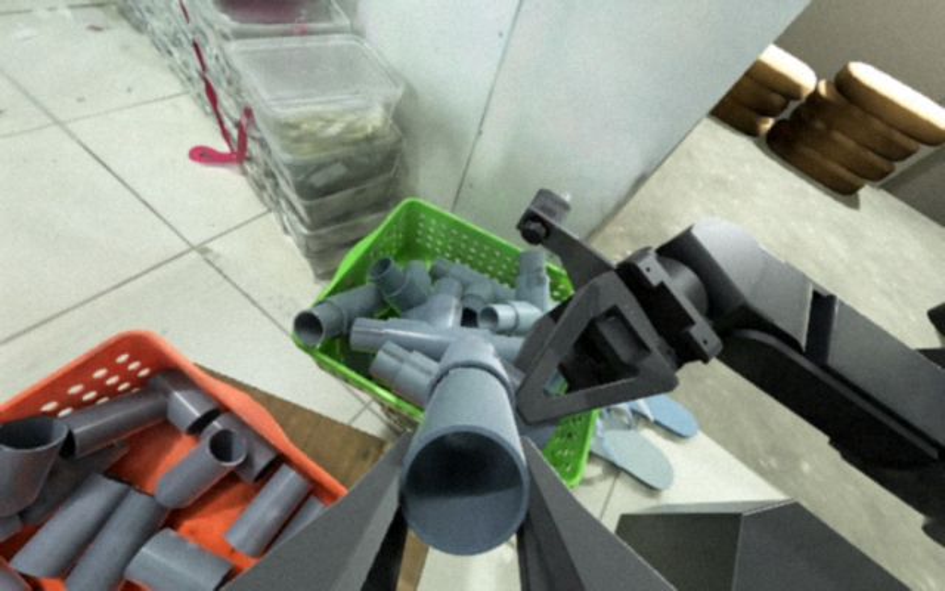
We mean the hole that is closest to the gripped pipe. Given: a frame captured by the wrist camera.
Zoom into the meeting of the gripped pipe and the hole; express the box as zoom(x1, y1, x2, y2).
zoom(390, 340, 580, 530)
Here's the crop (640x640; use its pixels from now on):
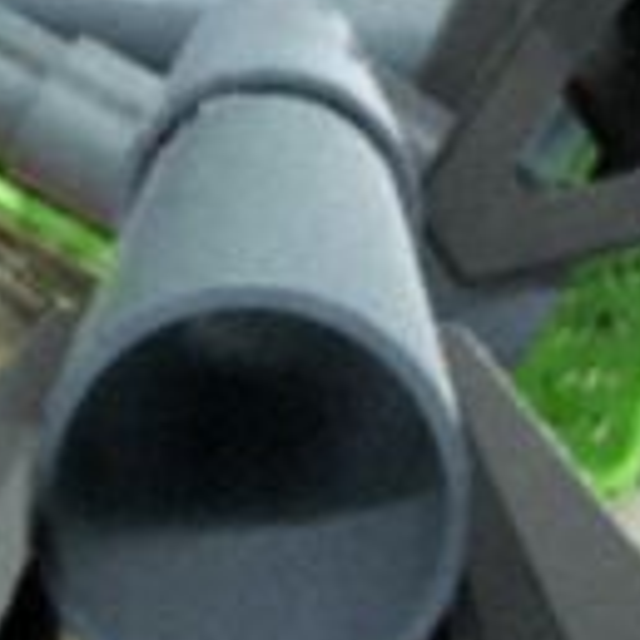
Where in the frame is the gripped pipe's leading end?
(269, 226)
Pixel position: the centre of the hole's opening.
(267, 220)
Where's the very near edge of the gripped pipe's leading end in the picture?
(273, 94)
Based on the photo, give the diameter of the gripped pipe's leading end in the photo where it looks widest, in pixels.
264 px
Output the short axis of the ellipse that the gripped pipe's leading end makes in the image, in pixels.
260 px
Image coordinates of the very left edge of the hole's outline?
(132, 216)
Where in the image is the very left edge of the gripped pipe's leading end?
(137, 221)
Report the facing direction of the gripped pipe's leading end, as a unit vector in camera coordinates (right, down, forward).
[0.02, -0.01, 1.00]
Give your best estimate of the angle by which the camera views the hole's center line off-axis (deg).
17°
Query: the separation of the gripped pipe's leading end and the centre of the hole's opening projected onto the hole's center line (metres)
0.007 m
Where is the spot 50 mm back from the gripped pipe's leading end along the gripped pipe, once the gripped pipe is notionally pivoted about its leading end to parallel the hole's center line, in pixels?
(262, 440)
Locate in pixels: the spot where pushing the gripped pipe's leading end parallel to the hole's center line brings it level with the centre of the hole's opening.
(269, 208)
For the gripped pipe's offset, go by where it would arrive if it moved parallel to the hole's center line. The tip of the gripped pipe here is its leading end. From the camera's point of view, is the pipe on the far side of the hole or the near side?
The near side
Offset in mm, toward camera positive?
2 mm
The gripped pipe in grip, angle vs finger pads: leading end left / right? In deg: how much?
Right, 1°
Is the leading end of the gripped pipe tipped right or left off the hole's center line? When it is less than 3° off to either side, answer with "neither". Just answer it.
neither
